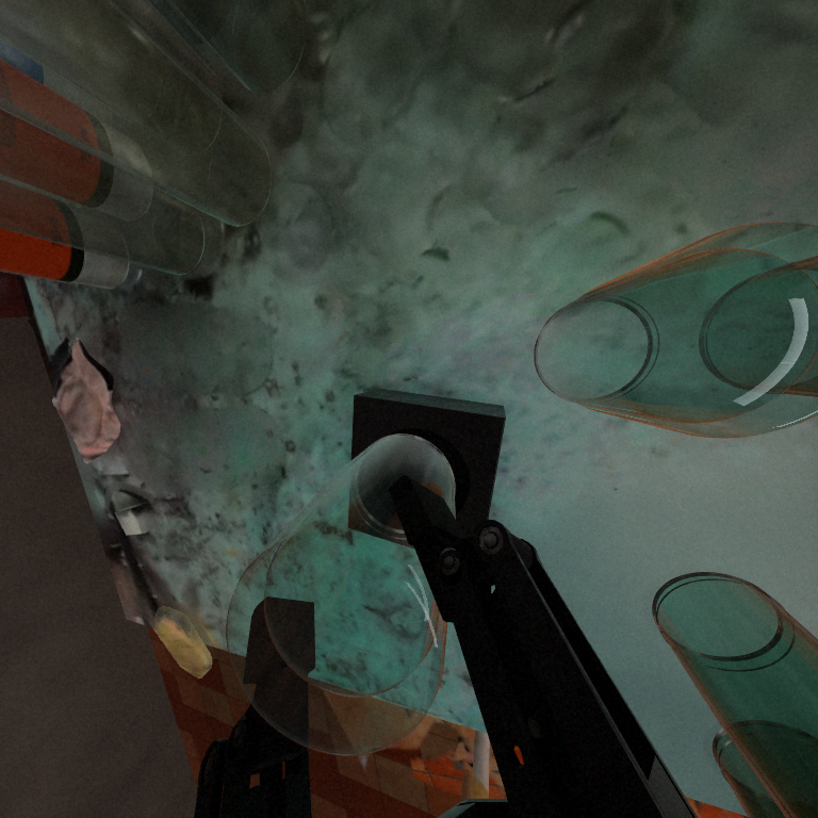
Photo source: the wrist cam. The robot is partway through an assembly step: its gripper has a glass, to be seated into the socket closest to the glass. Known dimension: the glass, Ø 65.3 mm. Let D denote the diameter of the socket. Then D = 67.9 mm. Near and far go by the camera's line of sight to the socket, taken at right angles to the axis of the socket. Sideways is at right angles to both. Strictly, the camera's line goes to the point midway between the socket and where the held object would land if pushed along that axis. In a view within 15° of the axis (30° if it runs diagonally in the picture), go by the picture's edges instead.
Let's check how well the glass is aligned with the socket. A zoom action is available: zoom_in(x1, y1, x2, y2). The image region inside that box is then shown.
zoom_in(190, 310, 610, 730)
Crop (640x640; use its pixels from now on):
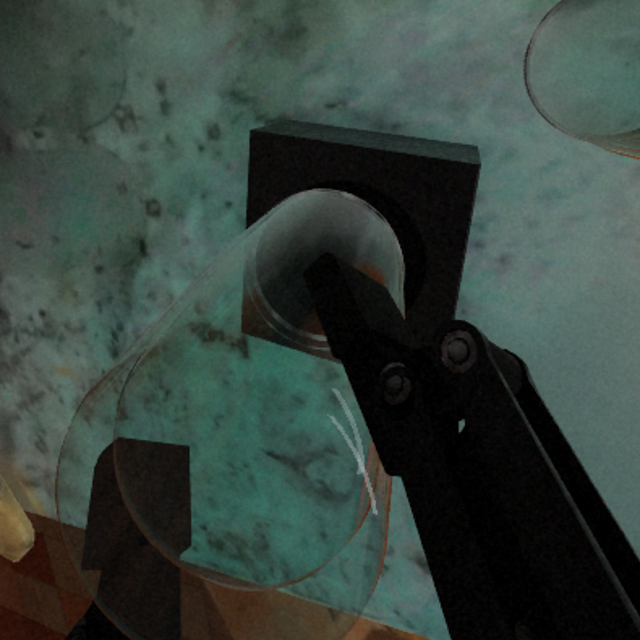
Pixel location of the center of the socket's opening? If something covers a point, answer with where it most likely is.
[345, 256]
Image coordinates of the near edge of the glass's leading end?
[367, 202]
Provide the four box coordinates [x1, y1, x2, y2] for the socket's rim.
[274, 180, 425, 329]
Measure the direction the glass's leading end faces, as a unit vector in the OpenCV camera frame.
[0.13, -0.05, 0.99]
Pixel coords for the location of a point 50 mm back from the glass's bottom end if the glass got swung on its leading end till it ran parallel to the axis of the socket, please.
[270, 338]
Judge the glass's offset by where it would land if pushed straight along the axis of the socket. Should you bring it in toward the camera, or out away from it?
In toward the camera
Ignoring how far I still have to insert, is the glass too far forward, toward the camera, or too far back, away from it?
It's too far back.
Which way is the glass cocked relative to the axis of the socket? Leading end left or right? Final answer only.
Left
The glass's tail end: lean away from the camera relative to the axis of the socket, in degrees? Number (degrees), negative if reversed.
-12
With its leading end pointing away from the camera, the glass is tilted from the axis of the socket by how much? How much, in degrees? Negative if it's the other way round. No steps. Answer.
+12
